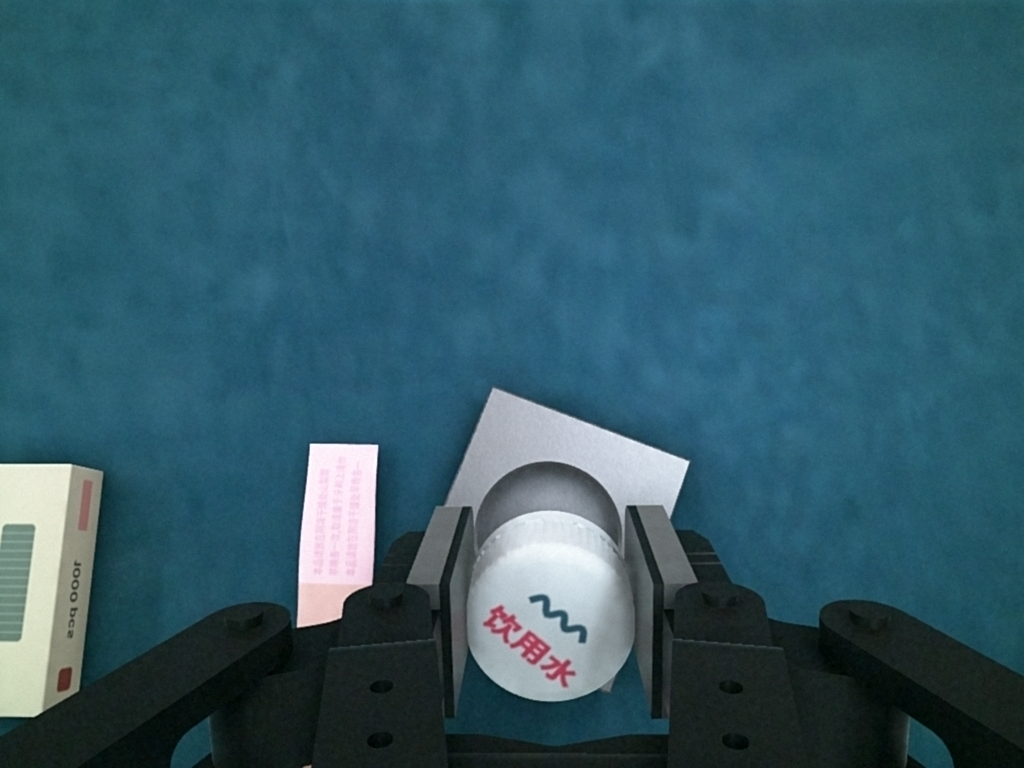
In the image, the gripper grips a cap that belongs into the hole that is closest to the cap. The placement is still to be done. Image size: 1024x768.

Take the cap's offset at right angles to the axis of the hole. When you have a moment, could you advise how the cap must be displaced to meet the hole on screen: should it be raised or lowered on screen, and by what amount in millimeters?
Raised, 10.3 mm

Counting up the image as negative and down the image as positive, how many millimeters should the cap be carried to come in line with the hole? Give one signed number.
-10.3 mm

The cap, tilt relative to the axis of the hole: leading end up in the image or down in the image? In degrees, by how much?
24° up

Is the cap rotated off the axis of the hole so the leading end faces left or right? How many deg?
1° right
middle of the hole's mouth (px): [548, 535]
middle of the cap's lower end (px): [549, 585]
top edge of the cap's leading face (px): [548, 510]
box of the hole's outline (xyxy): [474, 461, 622, 611]
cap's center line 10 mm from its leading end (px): [549, 609]
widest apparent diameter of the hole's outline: 151 px
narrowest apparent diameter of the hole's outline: 147 px
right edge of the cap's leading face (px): [628, 585]
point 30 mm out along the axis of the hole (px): [550, 528]
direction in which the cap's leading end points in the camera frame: [0.04, -0.21, 0.98]

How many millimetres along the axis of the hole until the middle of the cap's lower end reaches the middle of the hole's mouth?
Can't tell exactly from nearly end-on: roughly 7 to 26 mm. A side view would settle it.
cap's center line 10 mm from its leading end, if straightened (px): [550, 586]
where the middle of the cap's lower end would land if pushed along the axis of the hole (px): [548, 583]
